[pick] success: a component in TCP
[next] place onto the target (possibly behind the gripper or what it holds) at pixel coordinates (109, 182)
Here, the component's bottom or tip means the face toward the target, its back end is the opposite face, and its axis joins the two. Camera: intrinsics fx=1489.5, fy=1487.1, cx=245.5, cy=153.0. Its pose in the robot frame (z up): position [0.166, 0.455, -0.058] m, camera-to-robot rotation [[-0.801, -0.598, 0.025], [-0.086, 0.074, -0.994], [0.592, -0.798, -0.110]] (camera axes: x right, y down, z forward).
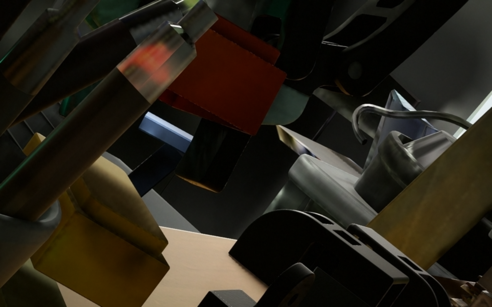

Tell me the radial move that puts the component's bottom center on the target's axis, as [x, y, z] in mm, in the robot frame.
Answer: [-1.9, 2.6, 0.0]

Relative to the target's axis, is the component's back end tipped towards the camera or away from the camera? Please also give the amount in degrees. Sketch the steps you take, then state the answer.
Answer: If it were straight, the component would be seen about 84° from end-on
It's seen about 93° from end-on
Its back end leans 93 - 84 = 9° away from the camera, so its bottom points towards the camera
=> Away, 9 degrees

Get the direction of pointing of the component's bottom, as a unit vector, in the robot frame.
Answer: [-0.16, 0.15, -0.97]

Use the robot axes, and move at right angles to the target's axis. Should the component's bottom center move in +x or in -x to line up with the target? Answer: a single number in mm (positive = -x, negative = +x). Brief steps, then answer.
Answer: Move right ≈ 1.6 mm, along [-1.00, -0.09, 0.00]
Move away from the camera ≈ -2.7 mm, along [0.09, -1.00, 0.00]
x: 1.6 × -1.0 + -2.7 × 0.09 = -1.8 mm
=> +1.8

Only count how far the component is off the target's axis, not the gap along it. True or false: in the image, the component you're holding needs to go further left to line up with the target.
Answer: False

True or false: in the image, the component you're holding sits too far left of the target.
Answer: True

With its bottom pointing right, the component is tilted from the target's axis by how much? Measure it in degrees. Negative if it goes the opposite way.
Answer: +9

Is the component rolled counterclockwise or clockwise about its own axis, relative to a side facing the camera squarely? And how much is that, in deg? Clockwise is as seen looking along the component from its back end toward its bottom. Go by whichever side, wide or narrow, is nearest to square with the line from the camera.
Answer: Counterclockwise, 21 degrees
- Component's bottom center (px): (166, 96)
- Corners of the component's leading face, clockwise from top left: (85, 59), (156, 82), (255, 136), (173, 107)
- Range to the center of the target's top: 42.2 cm
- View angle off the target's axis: 80 degrees
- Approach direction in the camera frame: [-0.59, 0.80, 0.11]
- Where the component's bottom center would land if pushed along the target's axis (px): (106, 178)
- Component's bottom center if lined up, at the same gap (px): (170, 100)
